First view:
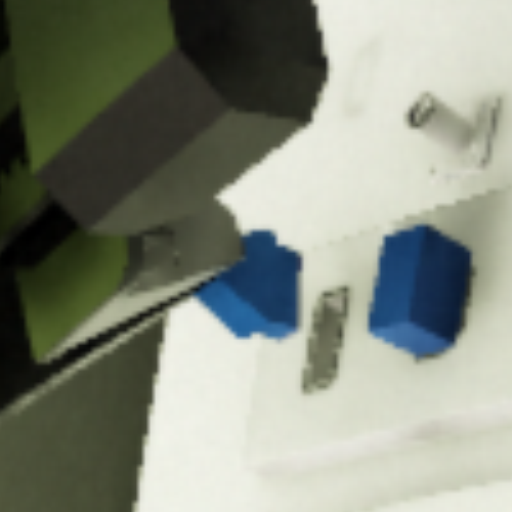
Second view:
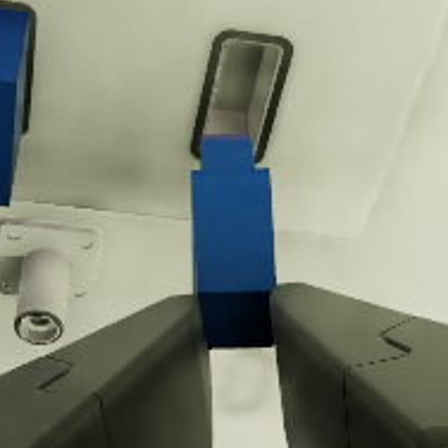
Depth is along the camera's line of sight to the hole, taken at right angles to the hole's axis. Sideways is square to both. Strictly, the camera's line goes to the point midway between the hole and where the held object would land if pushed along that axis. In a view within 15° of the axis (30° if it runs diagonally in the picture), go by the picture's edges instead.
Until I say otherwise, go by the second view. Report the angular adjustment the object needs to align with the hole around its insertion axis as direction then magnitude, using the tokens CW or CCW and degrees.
CW 10
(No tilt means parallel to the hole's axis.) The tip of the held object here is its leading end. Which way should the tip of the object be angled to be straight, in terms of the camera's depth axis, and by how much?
Toward the camera, 4°
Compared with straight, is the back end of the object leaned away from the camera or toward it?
Toward the camera
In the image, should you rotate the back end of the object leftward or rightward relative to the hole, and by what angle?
Leftward, 2°
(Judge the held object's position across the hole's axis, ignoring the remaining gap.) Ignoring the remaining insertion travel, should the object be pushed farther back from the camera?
No.
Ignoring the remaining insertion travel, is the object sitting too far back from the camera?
Yes.
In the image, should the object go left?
No
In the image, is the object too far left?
Yes
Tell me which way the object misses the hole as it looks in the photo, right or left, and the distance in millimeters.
Left, 3 millimeters
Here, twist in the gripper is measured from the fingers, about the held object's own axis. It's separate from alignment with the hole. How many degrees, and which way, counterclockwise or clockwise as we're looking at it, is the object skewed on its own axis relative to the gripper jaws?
7 degrees clockwise
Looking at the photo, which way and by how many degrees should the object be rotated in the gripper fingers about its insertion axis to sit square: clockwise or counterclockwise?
counterclockwise, 7°
